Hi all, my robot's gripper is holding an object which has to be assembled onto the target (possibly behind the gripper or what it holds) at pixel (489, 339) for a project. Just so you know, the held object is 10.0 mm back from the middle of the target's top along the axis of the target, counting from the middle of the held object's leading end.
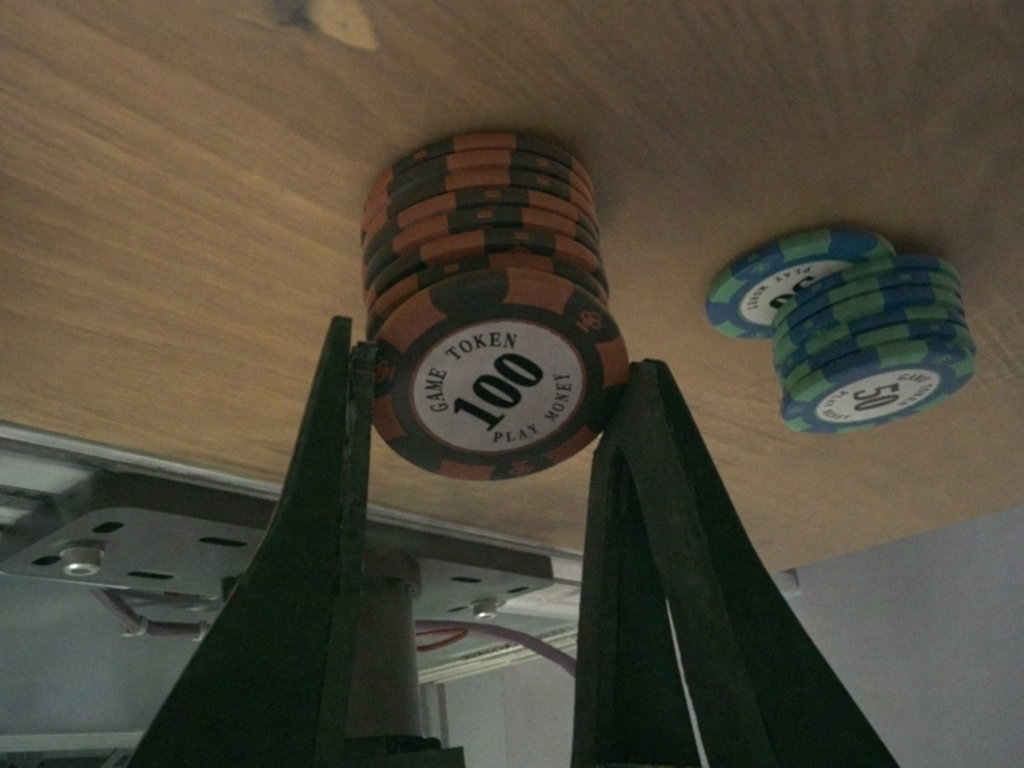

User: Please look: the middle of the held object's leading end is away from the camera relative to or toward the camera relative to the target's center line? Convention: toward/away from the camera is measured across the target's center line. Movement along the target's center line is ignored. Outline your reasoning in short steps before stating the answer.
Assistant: Leading end at [496, 376], target at [489, 339]
Gap along the axis ≈ 10.0 mm
Pushed straight on, it lands at [488, 319]
Its miss has a component of 19.6 px toward the camera
Scale that way ≈ 3.05 px/mm
Offset = 19.6 / 3.05 = 6.4 mm
Final answer: toward

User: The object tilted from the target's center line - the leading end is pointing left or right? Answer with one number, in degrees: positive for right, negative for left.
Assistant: -2

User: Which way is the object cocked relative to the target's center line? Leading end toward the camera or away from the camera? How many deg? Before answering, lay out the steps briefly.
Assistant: If it were straight, the object would be seen about 64° from end-on
It's seen about 41° from end-on
Its tail end leans 64 - 41 = 23° toward the camera, so its leading end points away from the camera
Final answer: away, 23°
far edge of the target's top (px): [496, 391]
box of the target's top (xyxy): [365, 271, 610, 393]
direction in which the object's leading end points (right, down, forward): [-0.13, -0.65, 0.75]
